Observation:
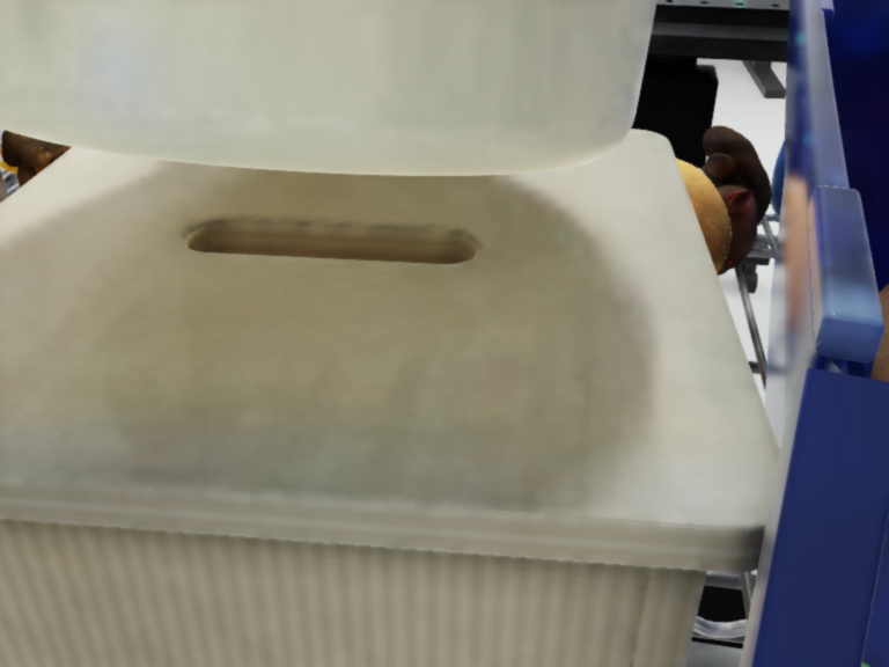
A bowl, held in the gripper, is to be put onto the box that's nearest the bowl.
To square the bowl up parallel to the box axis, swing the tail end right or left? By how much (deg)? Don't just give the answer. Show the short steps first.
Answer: Bottom at [307, 131]
20 mm back along its center line: [311, 20]
If it were straight, that would be at [299, 22]
The difference has a component of 11.9 px right
At about 5.6 px/mm, that's 11.9 / 5.6 = 2.1 mm
Its tail end leans asin(2.1 / 20) = 6° that way, so its bottom points left
Final answer: left, 6°

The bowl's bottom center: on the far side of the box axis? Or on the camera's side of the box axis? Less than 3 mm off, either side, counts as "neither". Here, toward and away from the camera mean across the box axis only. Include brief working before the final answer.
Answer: Bottom at [307, 131], box at [331, 238]
Gap along the axis ≈ 21.9 mm
Pushed straight on, it lands at [316, 236]
Its miss has a component of 3.0 px away from the camera
Scale that way ≈ 2.15 px/mm
Offset = 3.0 / 2.15 = 1.4 mm
Final answer: neither

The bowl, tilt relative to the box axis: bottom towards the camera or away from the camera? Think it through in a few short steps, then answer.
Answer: If it were straight, the bowl would be seen about 71° from end-on
It's seen about 84° from end-on
Its tail end leans 84 - 71 = 13° away from the camera, so its bottom points towards the camera
Final answer: towards

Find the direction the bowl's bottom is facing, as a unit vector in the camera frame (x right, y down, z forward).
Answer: [-0.08, 0.95, 0.32]

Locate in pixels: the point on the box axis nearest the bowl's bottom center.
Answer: [324, 133]
